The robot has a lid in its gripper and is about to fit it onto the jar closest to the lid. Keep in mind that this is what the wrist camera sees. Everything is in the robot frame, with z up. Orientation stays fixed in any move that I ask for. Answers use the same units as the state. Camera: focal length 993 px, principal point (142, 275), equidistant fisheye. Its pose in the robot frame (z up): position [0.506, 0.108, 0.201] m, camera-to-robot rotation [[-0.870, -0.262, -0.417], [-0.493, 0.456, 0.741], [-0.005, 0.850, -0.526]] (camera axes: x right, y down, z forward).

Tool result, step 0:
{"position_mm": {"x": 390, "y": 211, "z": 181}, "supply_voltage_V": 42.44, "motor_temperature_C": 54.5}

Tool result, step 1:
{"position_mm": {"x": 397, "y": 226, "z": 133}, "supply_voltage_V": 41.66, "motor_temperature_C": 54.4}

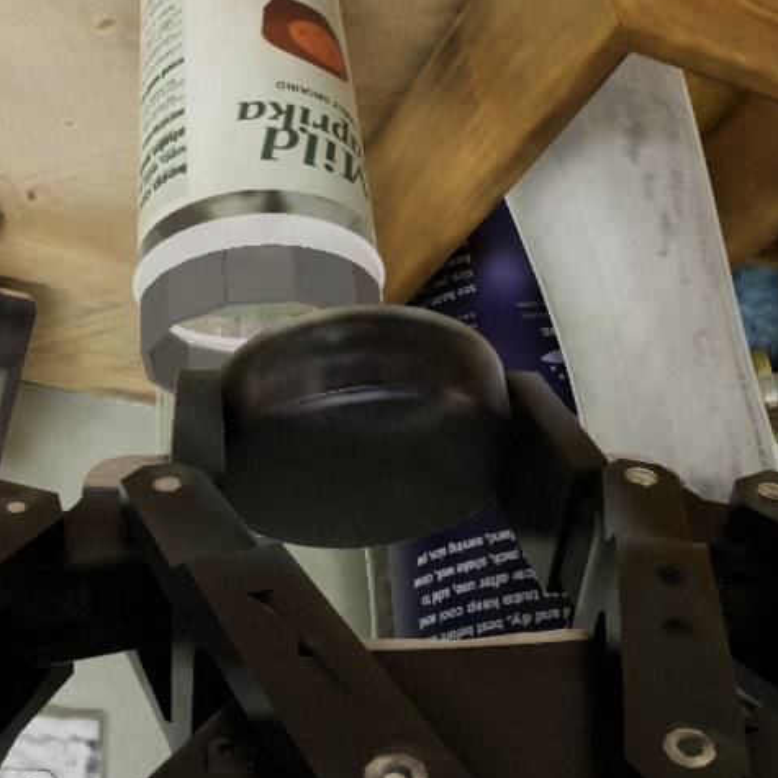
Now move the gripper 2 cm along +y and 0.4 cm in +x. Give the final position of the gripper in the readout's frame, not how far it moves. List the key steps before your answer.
Now at {"x": 397, "y": 226, "z": 133}
Move by {"x": 4, "y": 20, "z": 0}
x: 397 + 4 = 401
y: 226 + 20 = 246
z: 133 + 0 = 133
Final answer: {"x": 401, "y": 246, "z": 133}
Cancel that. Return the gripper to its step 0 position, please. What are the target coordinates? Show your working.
Now at {"x": 397, "y": 226, "z": 133}
Move by {"x": -7, "y": -15, "z": 48}
x: 397 - 7 = 390
y: 226 - 15 = 211
z: 133 + 48 = 181
Final answer: {"x": 390, "y": 211, "z": 181}
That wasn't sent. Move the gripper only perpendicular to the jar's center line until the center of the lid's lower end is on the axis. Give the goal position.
{"x": 405, "y": 241, "z": 133}
